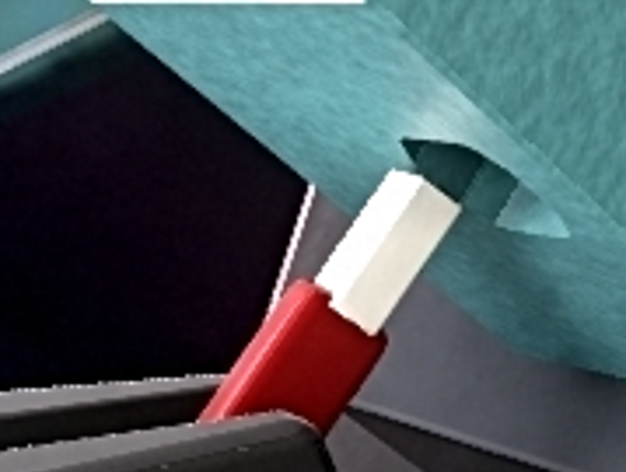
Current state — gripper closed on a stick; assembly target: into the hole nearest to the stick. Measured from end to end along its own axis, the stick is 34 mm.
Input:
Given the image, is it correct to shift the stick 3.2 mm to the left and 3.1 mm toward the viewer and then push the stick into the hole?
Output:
Not yet. That move goes the wrong way. Swing the stick's rear end 2.8° to the right and 9.6° toward the viewer, pivoting on its leading end. Shift the stick 3.2 mm to the right and 3.1 mm toward the viewer. Then guide it straight in.

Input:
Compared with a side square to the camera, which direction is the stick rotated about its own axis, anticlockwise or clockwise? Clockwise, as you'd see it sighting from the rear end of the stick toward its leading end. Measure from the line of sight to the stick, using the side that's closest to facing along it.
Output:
clockwise

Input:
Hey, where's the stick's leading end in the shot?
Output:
(427, 187)

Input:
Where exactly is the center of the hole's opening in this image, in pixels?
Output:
(484, 188)

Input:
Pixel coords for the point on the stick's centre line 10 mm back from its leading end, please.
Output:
(344, 308)

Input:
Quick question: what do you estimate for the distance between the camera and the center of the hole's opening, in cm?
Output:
13.8 cm

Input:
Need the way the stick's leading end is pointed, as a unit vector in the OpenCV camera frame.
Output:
[0.56, -0.83, 0.02]

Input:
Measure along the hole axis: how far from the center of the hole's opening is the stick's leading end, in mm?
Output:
1.2 mm

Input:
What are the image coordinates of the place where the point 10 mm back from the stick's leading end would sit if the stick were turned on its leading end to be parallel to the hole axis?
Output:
(351, 310)

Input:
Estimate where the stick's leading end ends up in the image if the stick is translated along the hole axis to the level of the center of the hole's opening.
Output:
(436, 172)

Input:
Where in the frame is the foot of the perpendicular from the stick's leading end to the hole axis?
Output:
(475, 203)
